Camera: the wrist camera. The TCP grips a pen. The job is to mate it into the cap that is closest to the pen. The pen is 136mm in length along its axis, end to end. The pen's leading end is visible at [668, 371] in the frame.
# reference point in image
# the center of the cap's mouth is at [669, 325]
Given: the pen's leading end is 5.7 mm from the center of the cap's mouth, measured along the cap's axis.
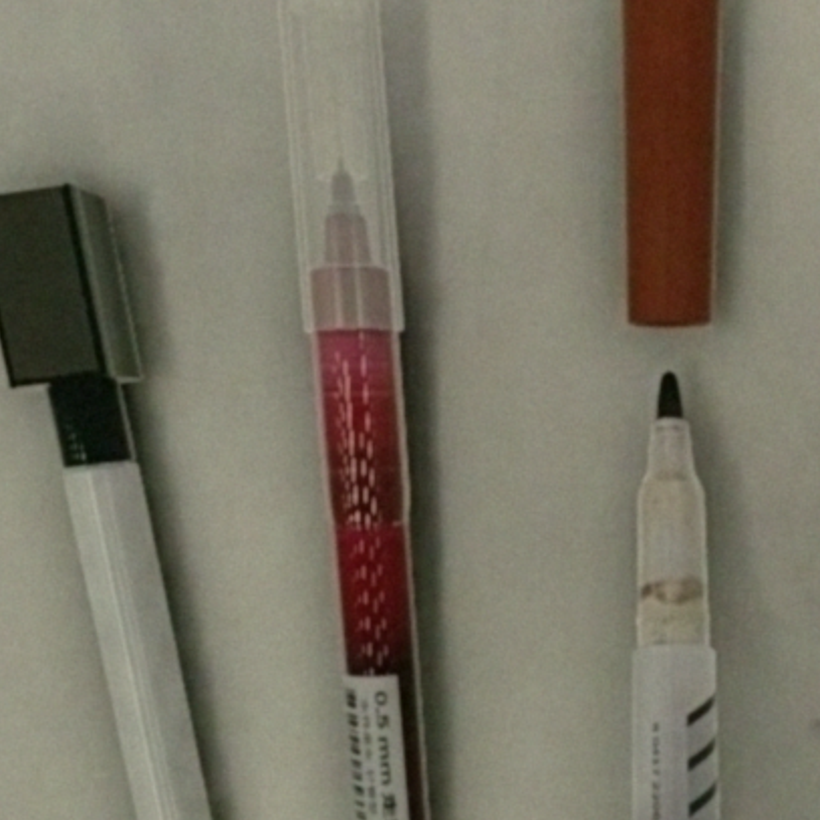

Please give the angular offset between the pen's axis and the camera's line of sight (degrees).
65
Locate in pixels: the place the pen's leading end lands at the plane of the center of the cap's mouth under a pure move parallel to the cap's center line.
[669, 325]
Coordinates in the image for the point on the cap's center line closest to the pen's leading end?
[669, 371]
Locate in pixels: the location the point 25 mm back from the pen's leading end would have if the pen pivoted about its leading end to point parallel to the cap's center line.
[668, 567]
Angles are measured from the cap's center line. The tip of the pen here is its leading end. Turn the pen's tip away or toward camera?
toward
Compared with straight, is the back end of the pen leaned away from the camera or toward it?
Toward the camera
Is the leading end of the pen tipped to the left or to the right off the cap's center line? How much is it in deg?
1 degree left
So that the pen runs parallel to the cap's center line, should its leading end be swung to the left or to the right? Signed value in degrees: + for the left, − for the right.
-1
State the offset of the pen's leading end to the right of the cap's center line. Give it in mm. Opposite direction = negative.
0
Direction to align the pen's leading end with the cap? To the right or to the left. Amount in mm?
0 mm
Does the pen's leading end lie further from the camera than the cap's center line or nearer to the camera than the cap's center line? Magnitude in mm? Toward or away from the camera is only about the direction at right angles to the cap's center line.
Unclear from this view: somewhere between 4 mm nearer and 14 mm further. I'd look again from closer, or from another side.
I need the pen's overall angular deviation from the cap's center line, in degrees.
24
